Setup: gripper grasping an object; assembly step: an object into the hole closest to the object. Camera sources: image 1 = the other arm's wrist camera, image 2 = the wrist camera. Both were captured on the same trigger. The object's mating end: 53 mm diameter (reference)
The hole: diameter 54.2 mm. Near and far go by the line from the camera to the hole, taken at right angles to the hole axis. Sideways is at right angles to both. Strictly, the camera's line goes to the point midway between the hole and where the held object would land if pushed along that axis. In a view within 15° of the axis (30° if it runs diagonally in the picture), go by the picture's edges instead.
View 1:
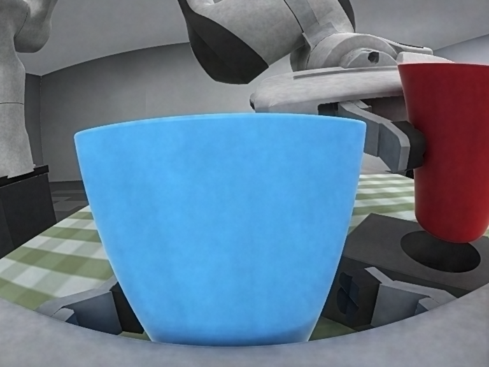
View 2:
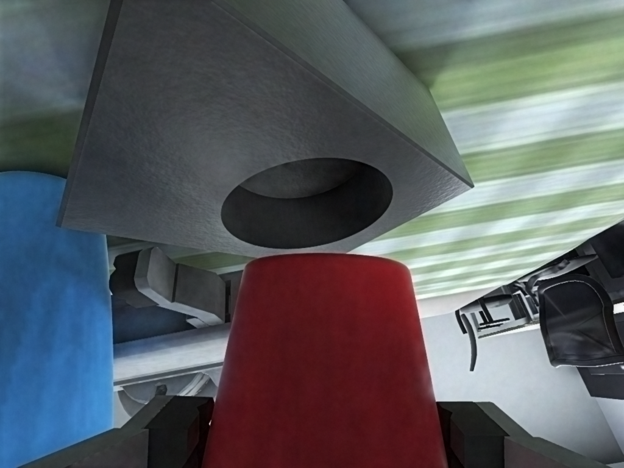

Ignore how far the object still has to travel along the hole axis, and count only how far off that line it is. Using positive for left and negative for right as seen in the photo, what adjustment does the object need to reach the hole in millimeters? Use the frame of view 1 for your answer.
+2 mm
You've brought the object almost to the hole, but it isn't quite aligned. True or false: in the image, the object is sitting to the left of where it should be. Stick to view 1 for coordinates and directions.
False
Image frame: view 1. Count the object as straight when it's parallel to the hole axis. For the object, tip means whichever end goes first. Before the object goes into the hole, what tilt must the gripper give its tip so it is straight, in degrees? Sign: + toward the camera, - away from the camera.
+15°
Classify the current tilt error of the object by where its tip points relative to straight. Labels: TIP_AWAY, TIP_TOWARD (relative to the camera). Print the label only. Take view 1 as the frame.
TIP_AWAY
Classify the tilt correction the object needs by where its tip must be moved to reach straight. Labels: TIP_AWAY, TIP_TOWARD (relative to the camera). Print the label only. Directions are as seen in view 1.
TIP_TOWARD
